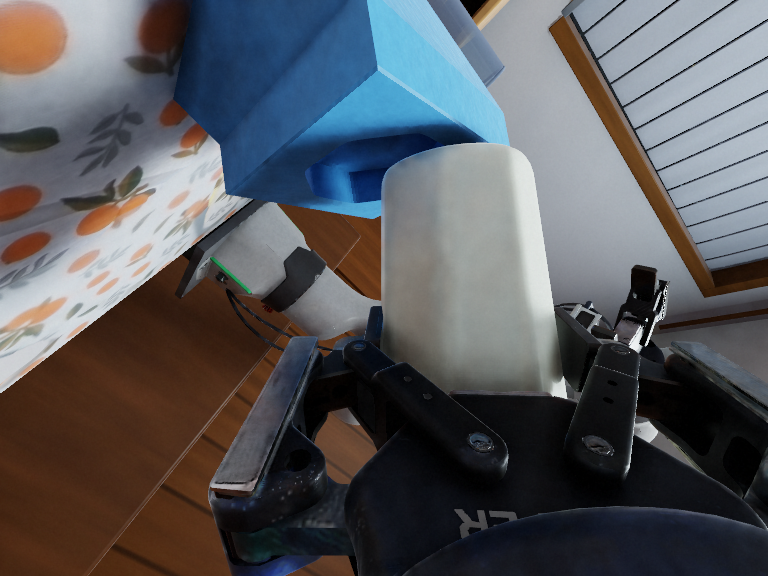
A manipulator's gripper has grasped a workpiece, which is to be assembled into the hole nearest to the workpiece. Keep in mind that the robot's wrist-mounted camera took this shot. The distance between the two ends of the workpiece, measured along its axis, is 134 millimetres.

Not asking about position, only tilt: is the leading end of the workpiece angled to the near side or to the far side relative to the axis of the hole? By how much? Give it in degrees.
4.8° to the near side

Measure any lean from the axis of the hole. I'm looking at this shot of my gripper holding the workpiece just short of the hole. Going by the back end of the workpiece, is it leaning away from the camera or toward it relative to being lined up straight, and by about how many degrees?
Away from the camera, 4.8°

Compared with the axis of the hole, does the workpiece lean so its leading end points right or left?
right

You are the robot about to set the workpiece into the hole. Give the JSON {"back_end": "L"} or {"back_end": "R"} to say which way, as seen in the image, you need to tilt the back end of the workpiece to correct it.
{"back_end": "R"}
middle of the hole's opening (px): (379, 175)
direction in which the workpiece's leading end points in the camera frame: [-0.07, -1.00, -0.02]
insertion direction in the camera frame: [-0.15, -0.99, 0.08]
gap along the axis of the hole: 4.8 mm
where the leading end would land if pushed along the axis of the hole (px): (449, 160)
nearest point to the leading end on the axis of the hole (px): (381, 185)
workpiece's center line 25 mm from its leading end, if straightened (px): (460, 221)
